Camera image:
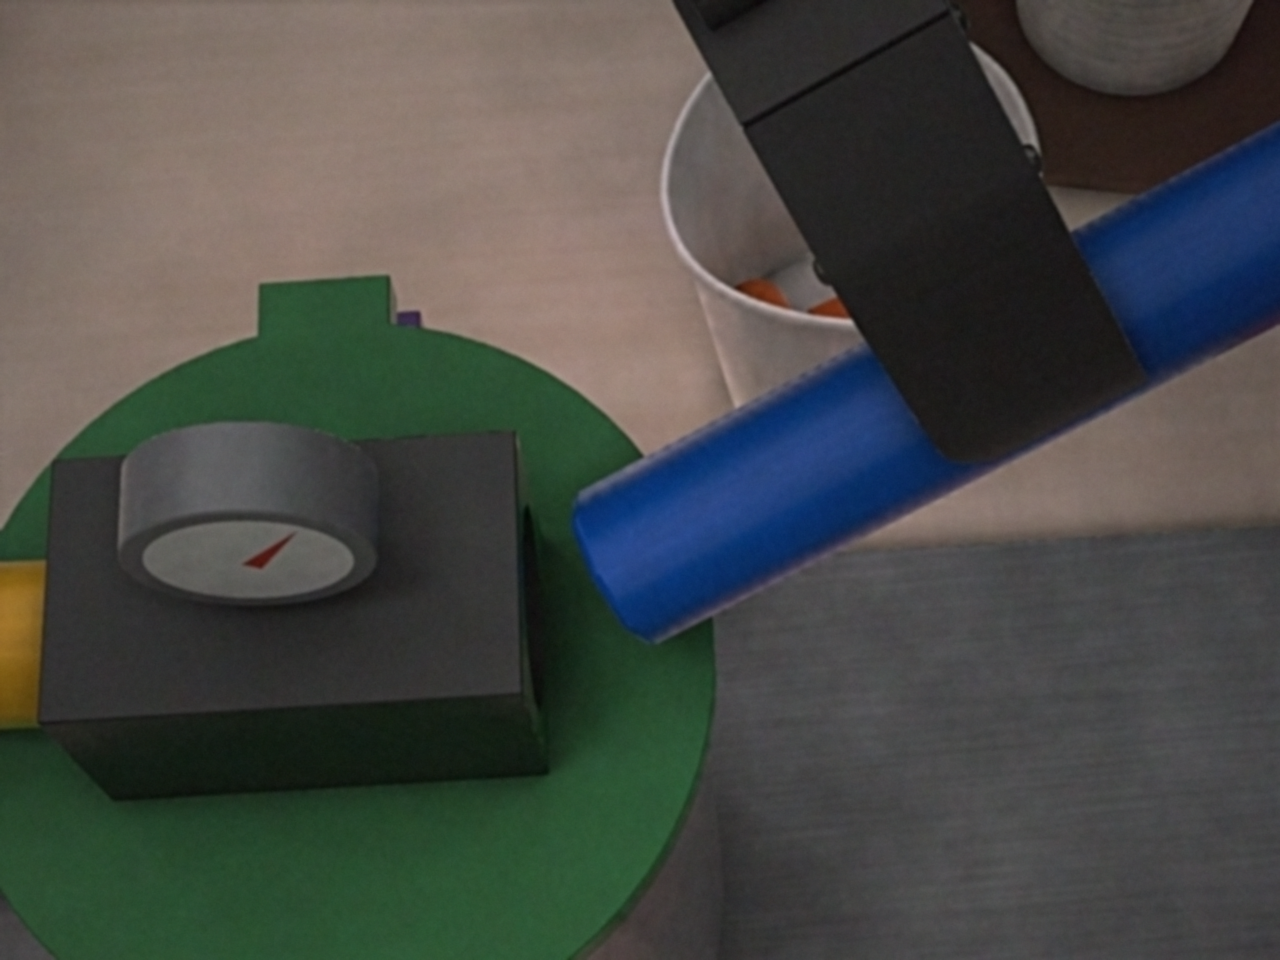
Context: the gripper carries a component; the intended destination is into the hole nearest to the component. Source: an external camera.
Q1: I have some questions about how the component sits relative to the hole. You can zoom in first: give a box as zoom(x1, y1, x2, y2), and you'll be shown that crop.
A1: zoom(330, 320, 890, 880)
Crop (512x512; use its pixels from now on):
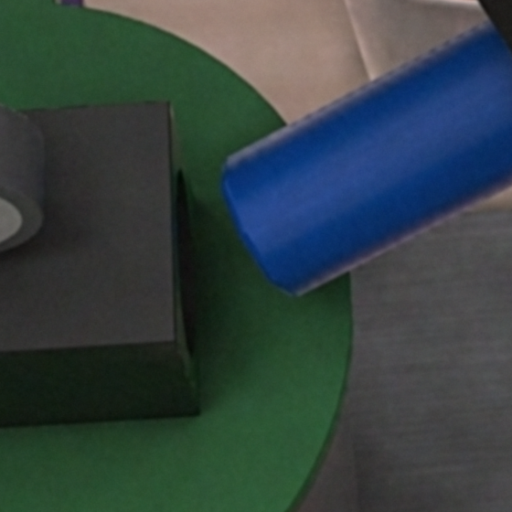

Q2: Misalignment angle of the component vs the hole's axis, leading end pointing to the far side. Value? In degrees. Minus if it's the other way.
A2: 10

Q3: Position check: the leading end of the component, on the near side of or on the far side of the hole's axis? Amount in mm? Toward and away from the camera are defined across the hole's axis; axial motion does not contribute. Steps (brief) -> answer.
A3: Leading end at (254, 230), hole at (185, 263)
Gap along the axis ≈ 11.0 mm
Pushed straight in, it lands at (182, 235)
Its miss has a component of 0.8 px to the near side
Scale that way ≈ 0.59 px/mm
Offset = 0.8 / 0.59 = 1.4 mm
Answer: Near side, 1.4 mm
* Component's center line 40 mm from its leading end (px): (486, 110)
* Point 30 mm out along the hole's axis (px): (380, 250)
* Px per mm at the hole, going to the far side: 0.6
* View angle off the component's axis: 78 deg
